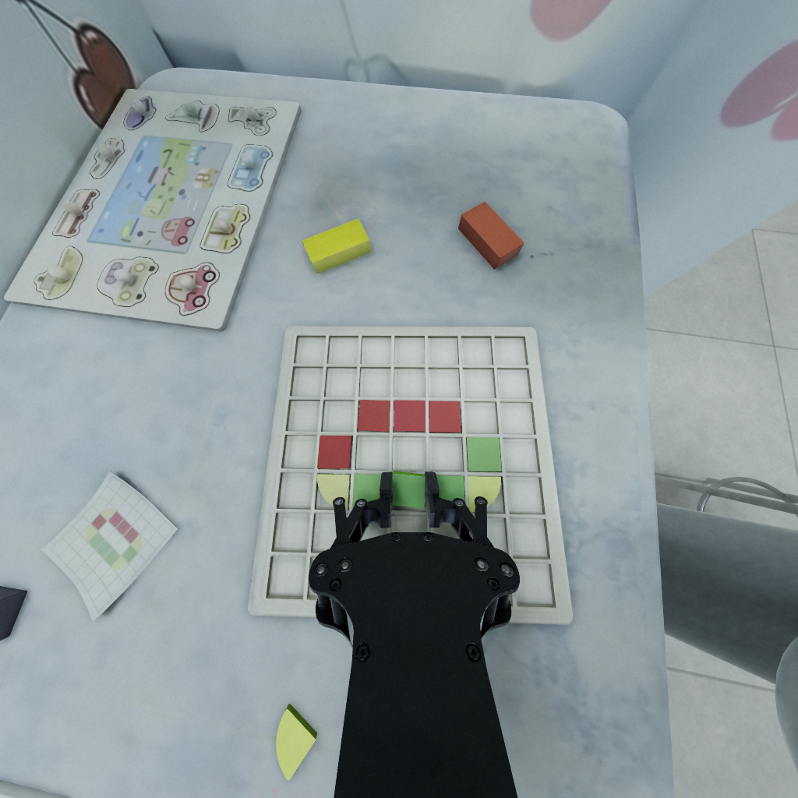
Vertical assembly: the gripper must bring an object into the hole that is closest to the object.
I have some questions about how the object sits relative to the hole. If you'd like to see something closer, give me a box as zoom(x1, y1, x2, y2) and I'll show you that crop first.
zoom(370, 440, 470, 540)
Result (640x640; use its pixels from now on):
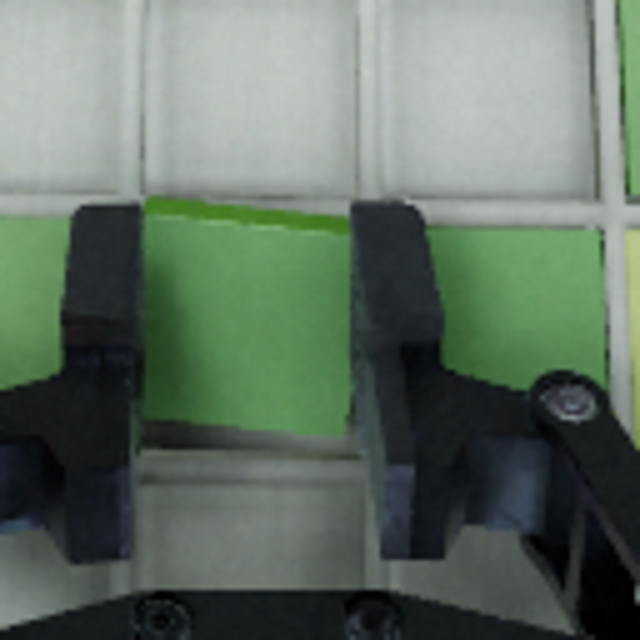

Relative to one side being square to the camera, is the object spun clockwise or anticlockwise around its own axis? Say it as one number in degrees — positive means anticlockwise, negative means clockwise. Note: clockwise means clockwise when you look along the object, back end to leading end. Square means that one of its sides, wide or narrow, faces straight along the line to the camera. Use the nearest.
-10

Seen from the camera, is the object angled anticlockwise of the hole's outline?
No

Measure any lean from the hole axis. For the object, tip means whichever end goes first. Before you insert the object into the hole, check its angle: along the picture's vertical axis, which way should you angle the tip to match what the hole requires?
Down

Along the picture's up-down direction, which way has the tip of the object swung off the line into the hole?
Upward

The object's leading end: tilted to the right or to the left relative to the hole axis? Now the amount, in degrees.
Unclear from this view: probably between 5° left and 28° right. A closer look or another angle would help.

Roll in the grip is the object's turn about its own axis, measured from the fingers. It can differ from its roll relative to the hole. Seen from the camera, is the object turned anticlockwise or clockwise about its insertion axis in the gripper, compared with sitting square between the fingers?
Clockwise

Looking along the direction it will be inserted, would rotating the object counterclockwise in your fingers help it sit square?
Yes

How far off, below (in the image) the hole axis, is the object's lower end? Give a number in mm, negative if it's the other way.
-4.6

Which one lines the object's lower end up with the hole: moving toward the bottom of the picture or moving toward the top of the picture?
down
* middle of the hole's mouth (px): x=249, y=338
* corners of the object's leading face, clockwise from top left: x=145, y=196, x=373, y=219, x=342, y=417, x=121, y=394
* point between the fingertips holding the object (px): x=246, y=280
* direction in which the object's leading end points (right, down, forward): [0.00, -0.24, 0.97]
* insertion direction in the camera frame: [0.02, 0.22, 0.97]

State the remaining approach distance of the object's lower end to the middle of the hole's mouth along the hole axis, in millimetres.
Unclear from nearly end-on: probably 3 to 23 mm. A look from the side would settle it.
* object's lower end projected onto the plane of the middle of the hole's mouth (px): x=244, y=297
